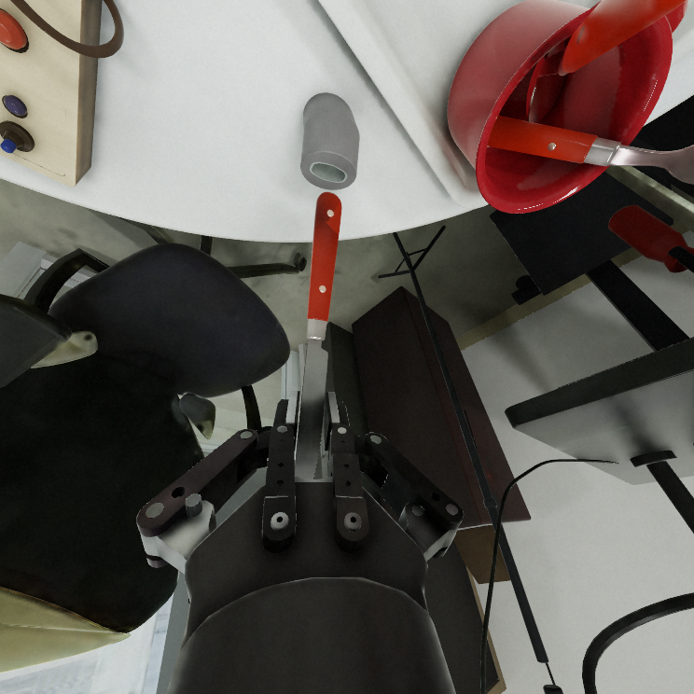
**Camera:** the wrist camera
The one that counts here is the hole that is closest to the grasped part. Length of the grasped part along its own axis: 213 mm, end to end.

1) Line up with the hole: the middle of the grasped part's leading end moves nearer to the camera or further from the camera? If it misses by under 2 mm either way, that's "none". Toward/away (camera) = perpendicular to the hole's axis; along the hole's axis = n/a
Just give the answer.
none
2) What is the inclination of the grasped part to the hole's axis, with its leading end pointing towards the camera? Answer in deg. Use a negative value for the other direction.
0
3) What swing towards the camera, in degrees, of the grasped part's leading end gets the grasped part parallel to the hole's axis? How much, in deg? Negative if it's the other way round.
0
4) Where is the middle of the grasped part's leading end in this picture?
(330, 193)
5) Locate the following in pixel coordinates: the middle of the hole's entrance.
(328, 173)
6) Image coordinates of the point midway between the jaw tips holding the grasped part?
(311, 400)
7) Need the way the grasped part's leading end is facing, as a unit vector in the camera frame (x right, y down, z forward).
[0.10, -0.99, 0.04]
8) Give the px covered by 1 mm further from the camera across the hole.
1.0
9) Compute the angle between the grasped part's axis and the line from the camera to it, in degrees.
59°
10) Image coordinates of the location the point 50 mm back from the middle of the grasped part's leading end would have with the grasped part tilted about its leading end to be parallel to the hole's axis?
(323, 266)
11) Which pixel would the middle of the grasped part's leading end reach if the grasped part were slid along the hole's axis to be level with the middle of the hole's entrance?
(332, 173)
